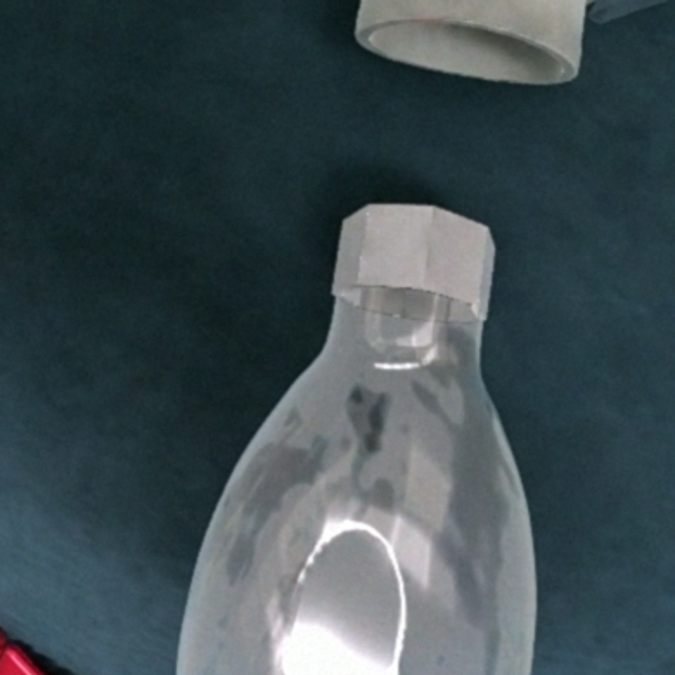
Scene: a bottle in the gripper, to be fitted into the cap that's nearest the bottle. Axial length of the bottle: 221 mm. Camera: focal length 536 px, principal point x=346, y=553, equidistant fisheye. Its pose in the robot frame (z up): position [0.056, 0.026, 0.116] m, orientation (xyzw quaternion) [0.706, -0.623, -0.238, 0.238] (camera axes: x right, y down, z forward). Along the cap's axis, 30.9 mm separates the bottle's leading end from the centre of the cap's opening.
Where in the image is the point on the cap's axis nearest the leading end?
x=437, y=239

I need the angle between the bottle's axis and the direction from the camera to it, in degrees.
70.4°

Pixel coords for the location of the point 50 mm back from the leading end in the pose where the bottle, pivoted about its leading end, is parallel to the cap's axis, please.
x=380, y=474

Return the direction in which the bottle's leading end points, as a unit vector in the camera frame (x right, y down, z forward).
[0.14, -0.95, -0.27]

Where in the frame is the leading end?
x=420, y=232

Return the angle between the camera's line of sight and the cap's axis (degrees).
74.0°

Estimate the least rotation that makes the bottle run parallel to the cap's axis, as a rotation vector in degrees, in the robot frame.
[0, -23, 2]

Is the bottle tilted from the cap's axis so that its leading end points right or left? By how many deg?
left, 1.1°

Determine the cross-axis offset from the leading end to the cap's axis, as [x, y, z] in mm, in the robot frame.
[0.1, -1.5, 12.1]

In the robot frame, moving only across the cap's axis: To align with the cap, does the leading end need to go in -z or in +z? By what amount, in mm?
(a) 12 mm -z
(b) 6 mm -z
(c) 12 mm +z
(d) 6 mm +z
c

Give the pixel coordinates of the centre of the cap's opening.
x=466, y=53

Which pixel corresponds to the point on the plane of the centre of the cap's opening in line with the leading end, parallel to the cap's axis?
x=445, y=67

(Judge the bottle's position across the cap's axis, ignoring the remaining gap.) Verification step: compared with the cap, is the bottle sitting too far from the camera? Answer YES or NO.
YES

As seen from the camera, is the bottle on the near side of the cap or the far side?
far

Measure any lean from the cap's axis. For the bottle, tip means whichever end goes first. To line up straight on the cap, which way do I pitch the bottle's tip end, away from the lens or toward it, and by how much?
Toward the lens, 23.2°

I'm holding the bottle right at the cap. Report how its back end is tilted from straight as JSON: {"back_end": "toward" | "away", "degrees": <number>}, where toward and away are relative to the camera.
{"back_end": "toward", "degrees": 23.2}

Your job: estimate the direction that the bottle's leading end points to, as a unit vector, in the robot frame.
[0.92, -0.03, -0.40]

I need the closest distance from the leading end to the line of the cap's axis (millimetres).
12 mm

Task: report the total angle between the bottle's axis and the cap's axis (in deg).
23.2°
